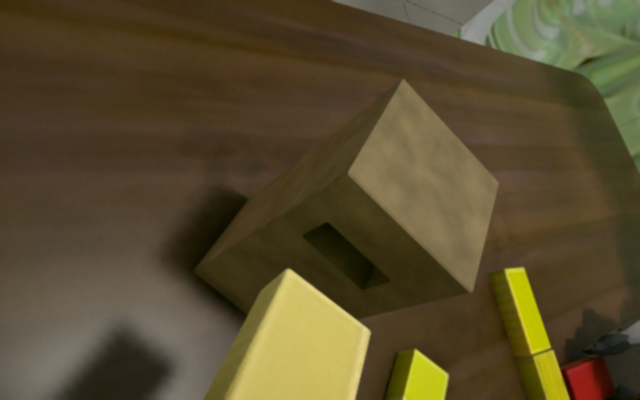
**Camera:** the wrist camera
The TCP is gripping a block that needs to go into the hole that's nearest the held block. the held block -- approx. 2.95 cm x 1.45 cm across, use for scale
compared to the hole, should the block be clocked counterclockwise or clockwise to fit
clockwise
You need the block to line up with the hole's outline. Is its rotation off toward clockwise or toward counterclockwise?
It's off toward counterclockwise.
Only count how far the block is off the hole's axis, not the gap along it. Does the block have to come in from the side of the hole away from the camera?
No
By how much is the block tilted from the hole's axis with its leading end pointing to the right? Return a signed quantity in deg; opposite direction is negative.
-5
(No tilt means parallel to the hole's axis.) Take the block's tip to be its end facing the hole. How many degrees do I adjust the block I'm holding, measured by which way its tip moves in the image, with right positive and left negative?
5°
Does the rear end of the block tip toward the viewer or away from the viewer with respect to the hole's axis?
toward
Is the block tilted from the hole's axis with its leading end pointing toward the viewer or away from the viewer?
away
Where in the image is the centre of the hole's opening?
(346, 258)
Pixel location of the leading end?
(316, 309)
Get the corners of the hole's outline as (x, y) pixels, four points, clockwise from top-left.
(301, 235), (327, 221), (392, 281), (362, 290)
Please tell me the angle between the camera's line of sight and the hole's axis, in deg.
56
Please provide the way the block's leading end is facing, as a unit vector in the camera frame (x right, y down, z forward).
[0.28, -0.56, 0.78]
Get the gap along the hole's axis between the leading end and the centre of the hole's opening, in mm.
28
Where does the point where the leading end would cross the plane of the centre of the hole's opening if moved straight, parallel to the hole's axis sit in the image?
(352, 237)
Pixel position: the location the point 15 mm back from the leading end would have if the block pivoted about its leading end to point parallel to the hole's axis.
(291, 357)
